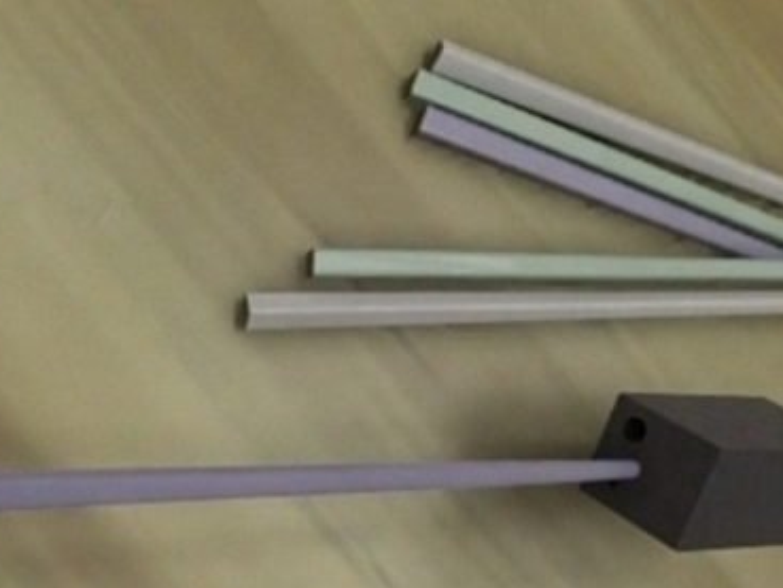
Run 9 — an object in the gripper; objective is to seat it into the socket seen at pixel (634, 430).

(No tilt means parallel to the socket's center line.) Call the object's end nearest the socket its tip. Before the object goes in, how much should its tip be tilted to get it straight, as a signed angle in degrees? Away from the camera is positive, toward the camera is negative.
+4°

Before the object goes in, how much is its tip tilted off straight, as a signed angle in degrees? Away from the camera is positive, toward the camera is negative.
-4°

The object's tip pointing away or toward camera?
toward

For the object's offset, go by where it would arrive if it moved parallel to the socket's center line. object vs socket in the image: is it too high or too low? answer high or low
low

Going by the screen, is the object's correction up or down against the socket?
The correction is up on the screen.
